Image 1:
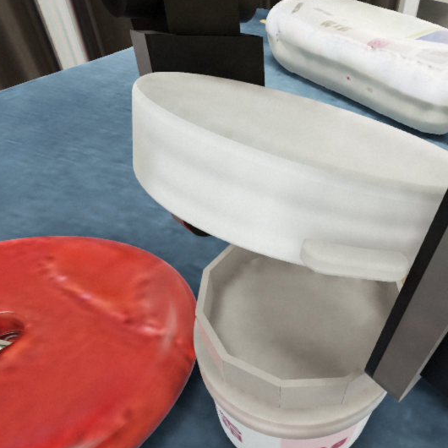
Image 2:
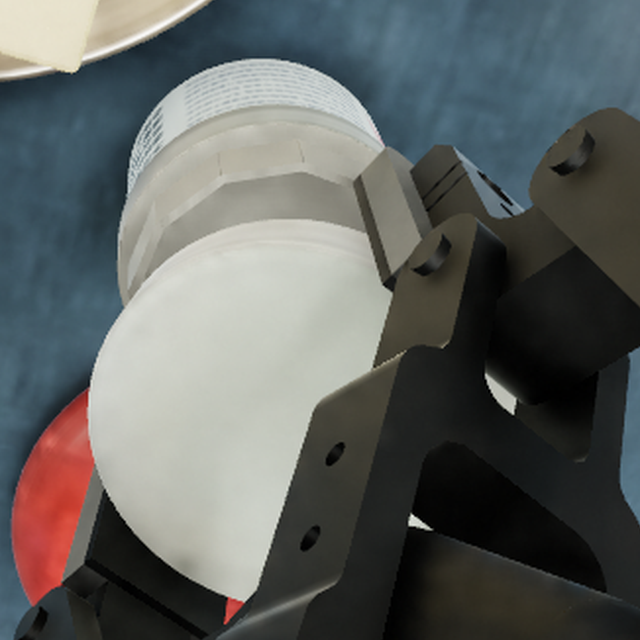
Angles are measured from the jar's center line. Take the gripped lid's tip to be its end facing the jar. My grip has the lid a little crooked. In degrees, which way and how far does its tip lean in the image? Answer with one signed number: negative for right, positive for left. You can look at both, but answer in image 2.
-13°

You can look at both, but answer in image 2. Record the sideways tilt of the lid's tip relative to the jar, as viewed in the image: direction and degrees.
Right, 13°

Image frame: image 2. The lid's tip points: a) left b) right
b

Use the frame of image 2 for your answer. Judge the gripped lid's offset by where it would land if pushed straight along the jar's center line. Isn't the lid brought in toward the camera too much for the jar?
No

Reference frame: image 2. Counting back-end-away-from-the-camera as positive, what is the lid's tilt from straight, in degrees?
-11 degrees

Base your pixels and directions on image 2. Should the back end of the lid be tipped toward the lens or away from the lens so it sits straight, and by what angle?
Away from the lens, 11°

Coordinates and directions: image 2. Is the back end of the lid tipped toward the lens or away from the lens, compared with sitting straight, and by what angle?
Toward the lens, 11°
